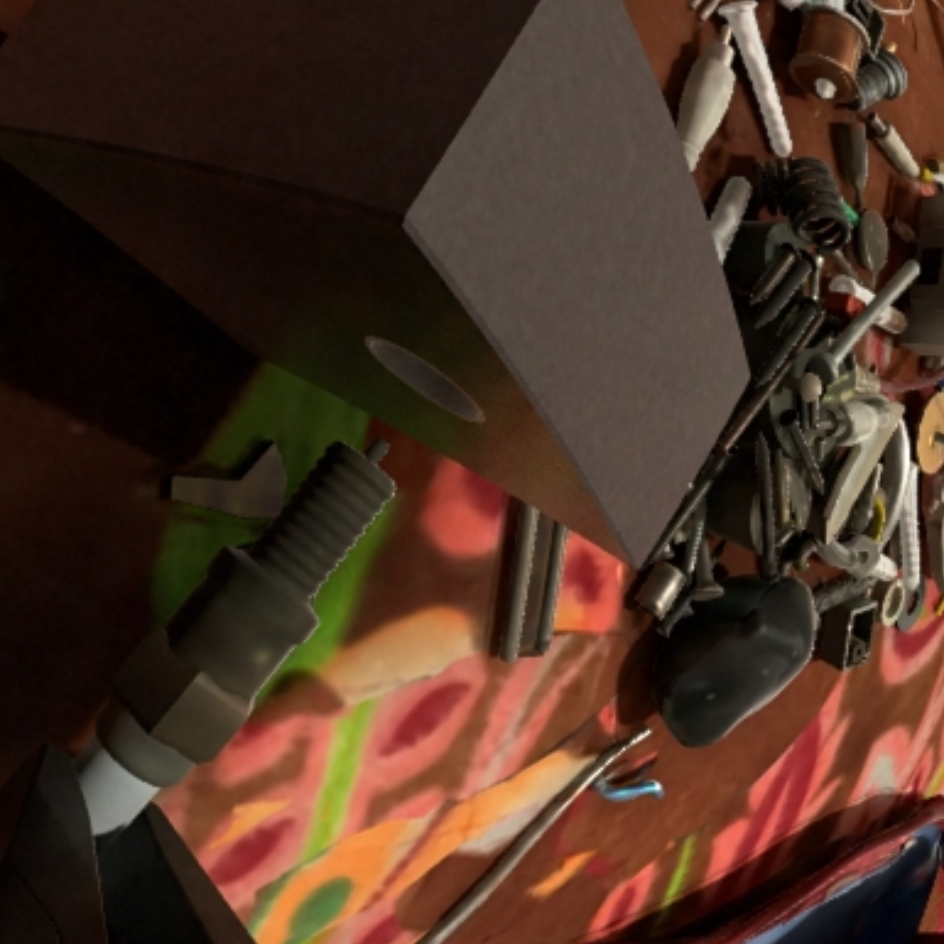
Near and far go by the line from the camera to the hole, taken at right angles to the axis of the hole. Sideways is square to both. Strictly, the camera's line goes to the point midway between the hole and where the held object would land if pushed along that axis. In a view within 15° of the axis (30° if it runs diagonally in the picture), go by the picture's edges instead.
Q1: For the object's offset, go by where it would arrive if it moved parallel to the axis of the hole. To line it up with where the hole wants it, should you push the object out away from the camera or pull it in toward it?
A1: Push out
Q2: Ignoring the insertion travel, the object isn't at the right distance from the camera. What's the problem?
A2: It's too close to the camera.
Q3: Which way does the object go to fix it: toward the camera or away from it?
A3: Away from the camera, 4.5 mm.
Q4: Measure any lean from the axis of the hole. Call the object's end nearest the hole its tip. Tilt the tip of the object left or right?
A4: Left
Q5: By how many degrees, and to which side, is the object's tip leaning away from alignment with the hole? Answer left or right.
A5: 3 degrees, right
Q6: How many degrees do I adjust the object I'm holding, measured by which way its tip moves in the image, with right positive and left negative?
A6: -3°
